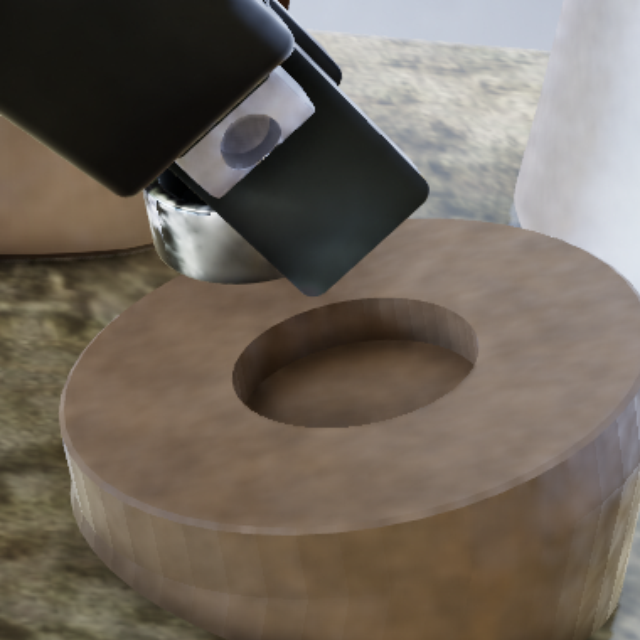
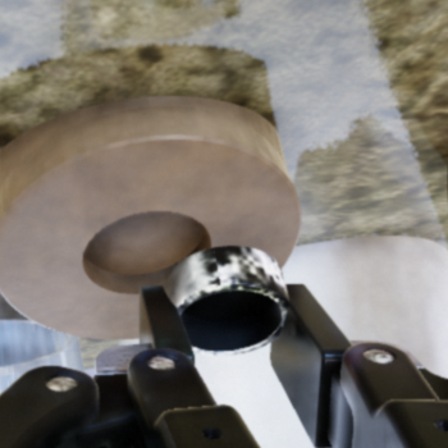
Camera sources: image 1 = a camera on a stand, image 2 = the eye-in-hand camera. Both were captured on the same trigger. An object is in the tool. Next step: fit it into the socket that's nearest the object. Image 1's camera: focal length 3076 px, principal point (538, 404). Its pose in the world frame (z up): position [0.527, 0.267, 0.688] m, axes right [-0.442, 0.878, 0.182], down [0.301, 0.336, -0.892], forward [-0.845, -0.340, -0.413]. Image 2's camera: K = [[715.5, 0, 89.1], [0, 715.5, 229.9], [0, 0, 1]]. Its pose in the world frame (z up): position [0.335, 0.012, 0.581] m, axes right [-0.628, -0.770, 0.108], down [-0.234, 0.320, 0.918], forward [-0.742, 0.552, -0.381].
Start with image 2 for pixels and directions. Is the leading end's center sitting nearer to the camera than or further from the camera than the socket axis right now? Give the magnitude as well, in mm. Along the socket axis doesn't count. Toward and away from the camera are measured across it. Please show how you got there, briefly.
Image 2: leading end at (222, 283), socket at (147, 255)
Image 1: leading end at (257, 225), socket at (355, 360)
Let g be the gap along the axis, d the offset away from image 2's camera, and s the offset to the right in image 2
s ≈ 16.1 mm
In image 2 it looks 10.3 mm out along the axis: 0.79 g + 0.62 d - 0.03 s = 10.3
In image 1 it looks -9.8 mm across the axis (right is positive): 0.88 d - 0.47 s = -9.8
Solving: g = 15.6 mm, d = -2.5 mm
Answer: nearer, 2.5 mm
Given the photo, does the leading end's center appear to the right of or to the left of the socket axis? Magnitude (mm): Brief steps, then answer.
Leading end at (222, 283), socket at (147, 255)
Gap along the axis ≈ 15.7 mm
Pushed straight in, it lands at (207, 233)
Its miss has a component of 63.8 px to the right
Scale that way ≈ 3.97 px/mm
Offset = 63.8 / 3.97 = 16.1 mm
Answer: right, 16.1 mm
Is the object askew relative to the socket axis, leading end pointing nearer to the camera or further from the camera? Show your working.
Leading end at (222, 283)
10 mm back along its center line: (228, 318)
If it were straight, that would be at (232, 318)
The difference has a component of 1.0 px nearer to the camera
At about 2.34 px/mm, that's 1.0 / 2.34 = 0.4 mm
Its rear end leans asin(0.4 / 10) = 2° that way, so its leading end points further from the camera
Answer: further
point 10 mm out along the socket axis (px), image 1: (344, 295)
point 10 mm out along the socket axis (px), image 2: (153, 286)
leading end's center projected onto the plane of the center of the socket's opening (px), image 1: (276, 325)
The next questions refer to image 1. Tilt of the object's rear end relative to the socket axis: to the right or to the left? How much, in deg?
0°
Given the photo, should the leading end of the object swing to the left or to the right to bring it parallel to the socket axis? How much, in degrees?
0°
